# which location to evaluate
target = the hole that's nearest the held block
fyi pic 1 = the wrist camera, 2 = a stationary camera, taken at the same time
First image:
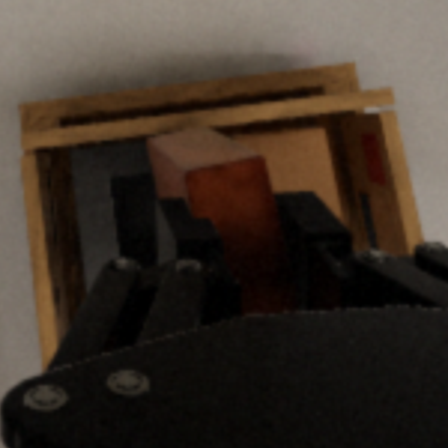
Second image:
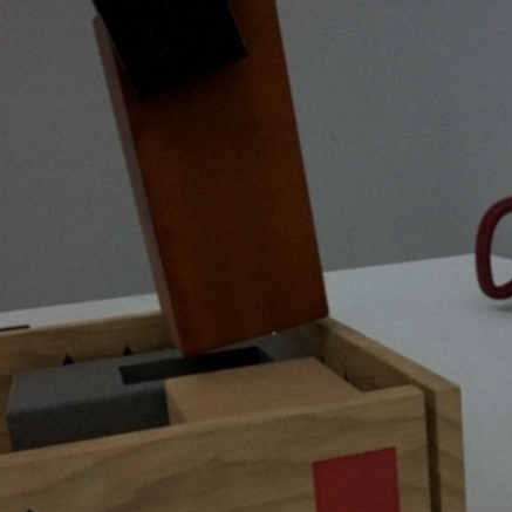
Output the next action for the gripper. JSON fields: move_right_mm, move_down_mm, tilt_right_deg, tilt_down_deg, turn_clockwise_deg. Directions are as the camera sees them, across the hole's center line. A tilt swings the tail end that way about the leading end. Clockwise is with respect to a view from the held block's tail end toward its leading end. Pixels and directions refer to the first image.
{"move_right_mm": -9.4, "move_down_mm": 10.5, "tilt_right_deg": -5, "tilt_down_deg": -6, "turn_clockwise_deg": 4}
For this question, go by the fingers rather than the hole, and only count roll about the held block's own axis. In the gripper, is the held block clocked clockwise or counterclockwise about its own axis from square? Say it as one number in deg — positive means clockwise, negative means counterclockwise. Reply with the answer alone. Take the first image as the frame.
-9
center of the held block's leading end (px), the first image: (189,193)
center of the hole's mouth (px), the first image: (149,238)
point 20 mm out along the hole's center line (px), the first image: (152,247)
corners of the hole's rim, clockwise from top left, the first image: (107,177), (173,169), (193,302), (125,310)
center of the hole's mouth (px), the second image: (195,364)
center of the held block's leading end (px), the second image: (248,328)
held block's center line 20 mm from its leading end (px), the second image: (226,225)
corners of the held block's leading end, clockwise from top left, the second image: (166,339), (302,301), (332,317), (185,360)
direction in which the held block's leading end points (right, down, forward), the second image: [0.18, 0.93, 0.31]
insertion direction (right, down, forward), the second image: [0.09, 0.97, 0.22]
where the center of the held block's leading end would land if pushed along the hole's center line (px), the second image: (252,368)
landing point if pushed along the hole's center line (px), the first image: (187,192)
